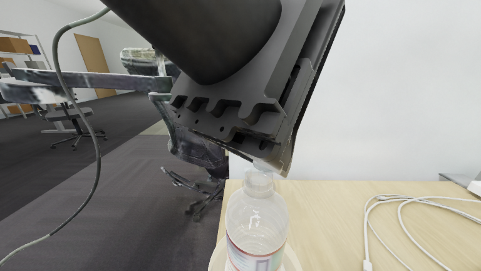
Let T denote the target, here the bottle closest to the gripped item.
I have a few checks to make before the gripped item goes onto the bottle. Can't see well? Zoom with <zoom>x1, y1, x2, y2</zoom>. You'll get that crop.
<zoom>220, 120, 320, 220</zoom>
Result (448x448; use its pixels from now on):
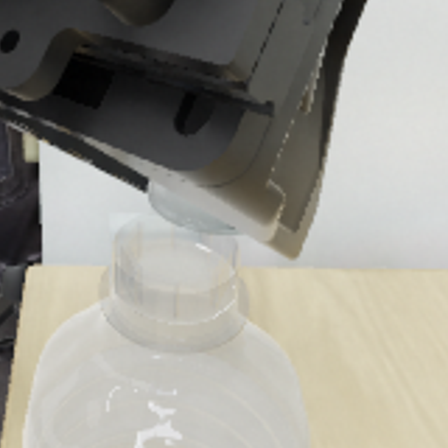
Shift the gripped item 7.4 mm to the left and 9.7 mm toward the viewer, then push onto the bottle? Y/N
No. Tilt the gripped item's top 3° to the right and 3° toward the viewer, pivoting on its leading end. Then make that move, and push it straight on.
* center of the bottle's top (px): [176, 246]
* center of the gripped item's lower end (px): [218, 195]
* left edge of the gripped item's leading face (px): [147, 190]
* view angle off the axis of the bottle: 52°
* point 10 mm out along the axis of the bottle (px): [179, 204]
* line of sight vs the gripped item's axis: 59°
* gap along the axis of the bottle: 6.5 mm
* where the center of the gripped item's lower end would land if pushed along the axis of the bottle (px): [215, 221]
